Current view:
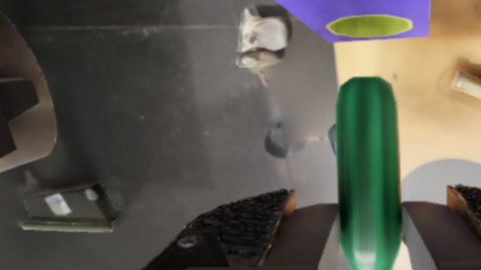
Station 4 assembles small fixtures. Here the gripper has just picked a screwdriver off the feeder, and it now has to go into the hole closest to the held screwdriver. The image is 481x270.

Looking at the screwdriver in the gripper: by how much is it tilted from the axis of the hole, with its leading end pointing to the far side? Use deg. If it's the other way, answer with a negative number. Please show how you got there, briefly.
If it were straight, the screwdriver would be seen about 83° from end-on
It's seen about 91° from end-on
Its tail end leans 91 - 83 = 8° to the far side, so its leading end points to the near side
Final answer: -8

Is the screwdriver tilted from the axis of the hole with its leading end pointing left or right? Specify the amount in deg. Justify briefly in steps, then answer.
Leading end at (365, 76)
50 mm back along its center line: (370, 208)
If it were straight, that would be at (369, 214)
The difference has a component of 1.0 px right
At about 2.71 px/mm, that's 1.0 / 2.71 = 0.4 mm
Its tail end leans asin(0.4 / 50) = 0° that way
Final answer: 0°

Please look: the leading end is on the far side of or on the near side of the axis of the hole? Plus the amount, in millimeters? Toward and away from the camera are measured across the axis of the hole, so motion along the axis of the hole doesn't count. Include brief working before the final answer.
Leading end at (365, 76), hole at (369, 27)
Gap along the axis ≈ 16.3 mm
Pushed straight in, it lands at (364, 32)
Its miss has a component of 5.1 px to the far side
Scale that way ≈ 0.7 px/mm
Offset = 5.1 / 0.7 = 7.3 mm
Final answer: 7.3 mm to the far side

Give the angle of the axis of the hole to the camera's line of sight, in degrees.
75

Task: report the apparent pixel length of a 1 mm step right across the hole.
2.9

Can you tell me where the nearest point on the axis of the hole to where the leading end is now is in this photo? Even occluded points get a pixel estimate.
(370, 74)
